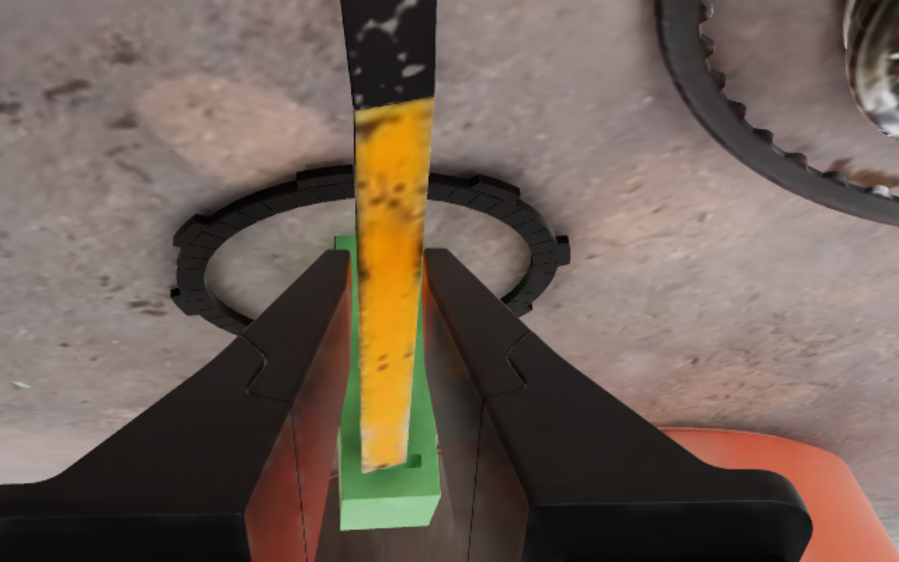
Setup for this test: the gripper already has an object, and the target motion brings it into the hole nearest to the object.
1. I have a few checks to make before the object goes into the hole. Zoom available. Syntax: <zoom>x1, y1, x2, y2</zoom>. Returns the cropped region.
<zoom>320, 390, 470, 540</zoom>
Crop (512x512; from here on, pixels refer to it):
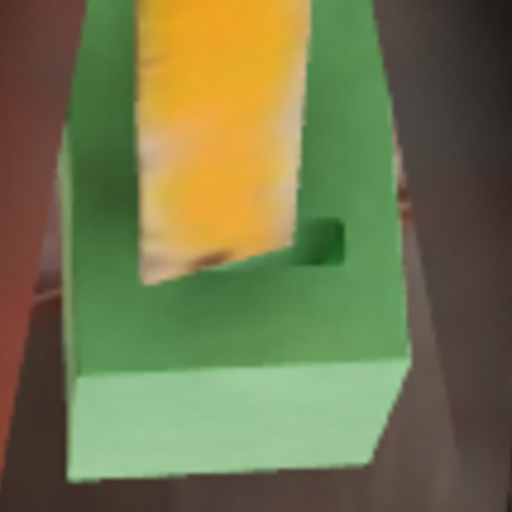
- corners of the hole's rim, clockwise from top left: [158, 226], [343, 217], [346, 263], [160, 272]
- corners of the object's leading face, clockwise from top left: [140, 274], [289, 234], [293, 246], [143, 287]
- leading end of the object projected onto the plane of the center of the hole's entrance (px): [212, 283]
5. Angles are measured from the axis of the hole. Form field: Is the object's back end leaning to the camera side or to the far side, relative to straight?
The back end leans 4° to the far side.
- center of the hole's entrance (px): [252, 244]
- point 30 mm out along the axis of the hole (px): [281, 116]
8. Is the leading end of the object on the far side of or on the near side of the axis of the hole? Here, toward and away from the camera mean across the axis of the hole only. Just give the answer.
near side
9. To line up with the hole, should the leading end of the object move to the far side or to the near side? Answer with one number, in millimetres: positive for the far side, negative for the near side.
3.5
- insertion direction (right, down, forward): [-0.12, 0.45, 0.88]
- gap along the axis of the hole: 6.0 mm
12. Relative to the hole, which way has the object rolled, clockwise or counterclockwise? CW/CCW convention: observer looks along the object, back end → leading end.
counterclockwise
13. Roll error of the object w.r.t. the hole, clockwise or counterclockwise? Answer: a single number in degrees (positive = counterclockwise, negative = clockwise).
12
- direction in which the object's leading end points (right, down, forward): [-0.06, 0.52, 0.85]
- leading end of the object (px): [217, 260]
